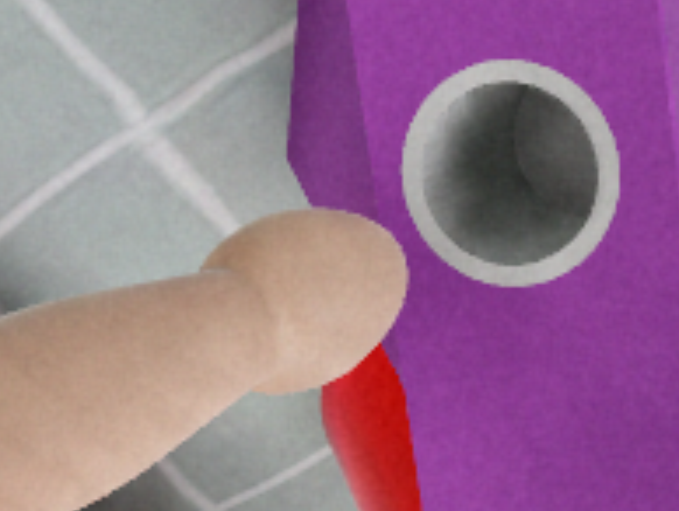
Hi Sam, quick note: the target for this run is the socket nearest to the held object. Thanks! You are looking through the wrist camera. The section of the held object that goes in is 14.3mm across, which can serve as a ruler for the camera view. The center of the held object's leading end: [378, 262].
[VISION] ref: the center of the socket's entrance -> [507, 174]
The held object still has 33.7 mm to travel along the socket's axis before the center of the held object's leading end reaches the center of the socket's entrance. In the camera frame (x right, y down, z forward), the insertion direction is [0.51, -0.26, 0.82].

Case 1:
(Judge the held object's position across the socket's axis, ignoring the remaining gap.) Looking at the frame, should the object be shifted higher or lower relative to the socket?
Higher
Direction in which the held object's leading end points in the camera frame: [0.68, -0.32, 0.66]
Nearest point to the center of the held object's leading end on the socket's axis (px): [366, 237]
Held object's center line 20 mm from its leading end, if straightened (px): [271, 313]
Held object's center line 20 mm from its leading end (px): [223, 331]
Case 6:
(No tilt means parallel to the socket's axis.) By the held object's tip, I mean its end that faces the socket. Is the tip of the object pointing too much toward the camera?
Yes
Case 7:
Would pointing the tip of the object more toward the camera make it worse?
Yes
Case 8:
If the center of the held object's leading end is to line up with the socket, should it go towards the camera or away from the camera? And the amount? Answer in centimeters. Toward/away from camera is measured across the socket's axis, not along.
0.00 cm
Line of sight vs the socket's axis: 22 degrees
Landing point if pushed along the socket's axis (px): [517, 196]
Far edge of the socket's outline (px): [429, 211]
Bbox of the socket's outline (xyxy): [421, 81, 598, 266]
